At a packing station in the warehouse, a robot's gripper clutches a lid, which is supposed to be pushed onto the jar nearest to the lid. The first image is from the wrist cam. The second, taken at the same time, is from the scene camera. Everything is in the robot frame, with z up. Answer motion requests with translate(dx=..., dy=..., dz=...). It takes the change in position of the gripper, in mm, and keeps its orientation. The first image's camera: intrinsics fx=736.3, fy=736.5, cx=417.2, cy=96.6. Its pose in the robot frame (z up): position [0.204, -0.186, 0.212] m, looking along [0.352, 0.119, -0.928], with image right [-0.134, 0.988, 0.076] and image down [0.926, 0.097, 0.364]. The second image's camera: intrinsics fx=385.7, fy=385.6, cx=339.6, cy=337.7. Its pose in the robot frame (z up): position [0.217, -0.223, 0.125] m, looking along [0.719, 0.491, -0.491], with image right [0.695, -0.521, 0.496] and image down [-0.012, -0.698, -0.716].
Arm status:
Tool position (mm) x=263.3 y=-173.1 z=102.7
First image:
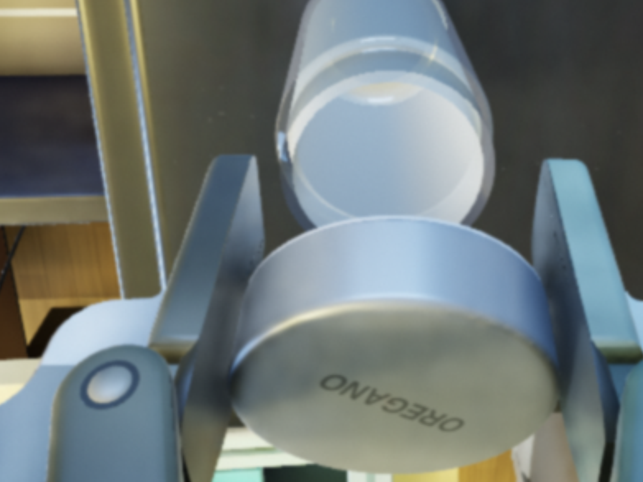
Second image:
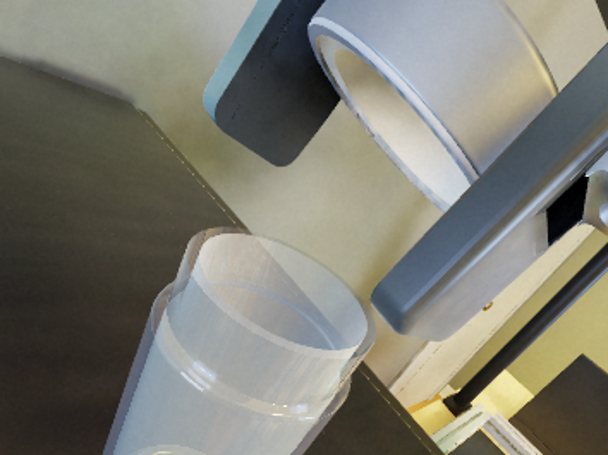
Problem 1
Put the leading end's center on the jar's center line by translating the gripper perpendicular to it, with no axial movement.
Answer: translate(dx=-7.8, dy=-0.9, dz=0.0)
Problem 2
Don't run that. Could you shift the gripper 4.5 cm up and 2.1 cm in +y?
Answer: translate(dx=0.0, dy=21.0, dz=45.0)
